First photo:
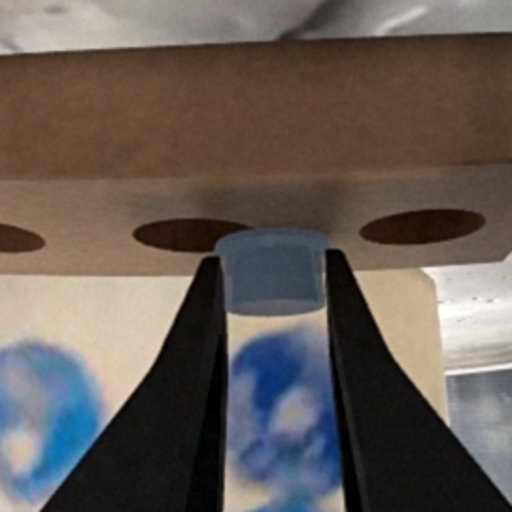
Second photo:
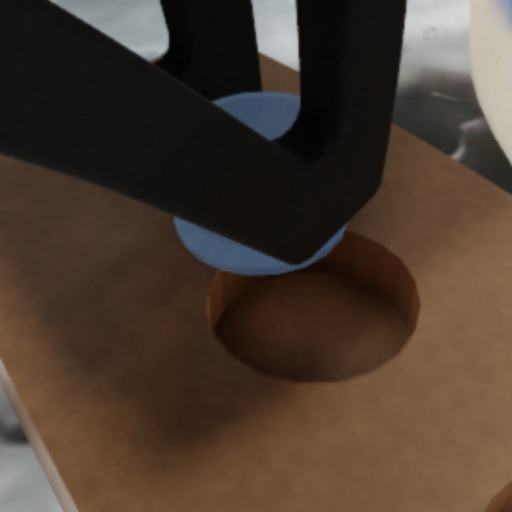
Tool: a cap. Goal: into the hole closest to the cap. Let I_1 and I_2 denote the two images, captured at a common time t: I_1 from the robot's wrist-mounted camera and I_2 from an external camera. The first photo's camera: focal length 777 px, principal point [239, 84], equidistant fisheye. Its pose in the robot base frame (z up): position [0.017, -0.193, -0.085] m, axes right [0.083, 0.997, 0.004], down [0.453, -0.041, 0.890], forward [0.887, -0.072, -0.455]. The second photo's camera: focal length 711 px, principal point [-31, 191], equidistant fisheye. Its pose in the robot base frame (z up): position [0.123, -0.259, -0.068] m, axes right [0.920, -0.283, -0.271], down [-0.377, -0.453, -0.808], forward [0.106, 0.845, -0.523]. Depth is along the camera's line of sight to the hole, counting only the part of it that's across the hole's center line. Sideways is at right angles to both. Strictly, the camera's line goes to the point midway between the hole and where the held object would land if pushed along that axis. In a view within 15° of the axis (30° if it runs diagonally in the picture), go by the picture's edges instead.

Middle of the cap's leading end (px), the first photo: [272, 243]
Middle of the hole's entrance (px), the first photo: [196, 237]
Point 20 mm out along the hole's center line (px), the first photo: [195, 338]
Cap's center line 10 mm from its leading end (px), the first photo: [274, 293]
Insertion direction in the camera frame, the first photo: [0.00, -0.89, 0.46]
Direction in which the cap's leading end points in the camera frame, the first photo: [-0.02, -0.89, 0.46]
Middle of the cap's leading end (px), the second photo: [262, 217]
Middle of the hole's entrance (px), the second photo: [313, 296]
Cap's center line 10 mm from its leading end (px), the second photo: [258, 151]
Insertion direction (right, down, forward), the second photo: [0.27, 0.81, 0.52]
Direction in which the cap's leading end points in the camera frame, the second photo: [0.28, 0.82, 0.51]
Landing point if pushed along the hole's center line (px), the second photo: [262, 223]
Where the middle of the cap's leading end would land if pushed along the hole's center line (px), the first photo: [272, 239]
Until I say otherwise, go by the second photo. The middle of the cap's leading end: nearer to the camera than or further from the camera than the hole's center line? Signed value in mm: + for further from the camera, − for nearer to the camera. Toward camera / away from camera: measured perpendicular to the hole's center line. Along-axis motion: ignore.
+13
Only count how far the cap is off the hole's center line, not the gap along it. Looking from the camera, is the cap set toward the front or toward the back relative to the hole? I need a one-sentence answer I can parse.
It is set toward the back.
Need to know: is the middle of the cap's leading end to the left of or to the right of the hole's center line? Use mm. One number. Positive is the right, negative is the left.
-6
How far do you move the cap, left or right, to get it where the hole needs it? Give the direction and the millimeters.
6 mm right
